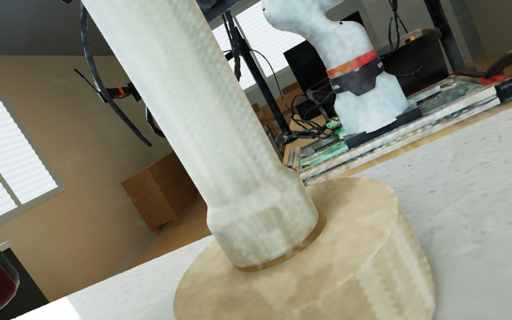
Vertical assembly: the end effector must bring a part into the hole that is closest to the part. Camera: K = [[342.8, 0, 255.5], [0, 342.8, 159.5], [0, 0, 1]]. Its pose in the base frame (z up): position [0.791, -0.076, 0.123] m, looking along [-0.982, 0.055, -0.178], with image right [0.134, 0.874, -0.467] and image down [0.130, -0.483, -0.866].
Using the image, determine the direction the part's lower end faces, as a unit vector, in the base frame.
[0.02, 0.01, -1.00]
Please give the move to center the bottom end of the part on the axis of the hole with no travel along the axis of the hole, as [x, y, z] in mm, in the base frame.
[-2.6, 1.3, 0.0]
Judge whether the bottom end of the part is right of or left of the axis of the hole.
Left
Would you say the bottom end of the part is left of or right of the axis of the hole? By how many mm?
1.3 mm left
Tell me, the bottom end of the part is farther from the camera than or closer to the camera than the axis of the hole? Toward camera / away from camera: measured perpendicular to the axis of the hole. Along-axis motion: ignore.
Closer
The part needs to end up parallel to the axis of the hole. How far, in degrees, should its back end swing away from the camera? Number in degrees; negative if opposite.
-1.1
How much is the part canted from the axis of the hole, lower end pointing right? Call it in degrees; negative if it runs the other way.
0.5
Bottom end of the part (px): [274, 237]
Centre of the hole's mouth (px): [278, 237]
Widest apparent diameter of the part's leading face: 100 px
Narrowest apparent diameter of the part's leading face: 38 px
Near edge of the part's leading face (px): [284, 256]
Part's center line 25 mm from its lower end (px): [244, 183]
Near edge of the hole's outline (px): [290, 259]
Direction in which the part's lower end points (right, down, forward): [0.48, 0.86, 0.16]
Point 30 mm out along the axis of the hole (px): [243, 174]
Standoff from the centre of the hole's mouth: 2.0 mm
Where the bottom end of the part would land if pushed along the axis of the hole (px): [276, 241]
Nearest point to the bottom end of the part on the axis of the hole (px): [275, 233]
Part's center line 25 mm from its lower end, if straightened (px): [244, 183]
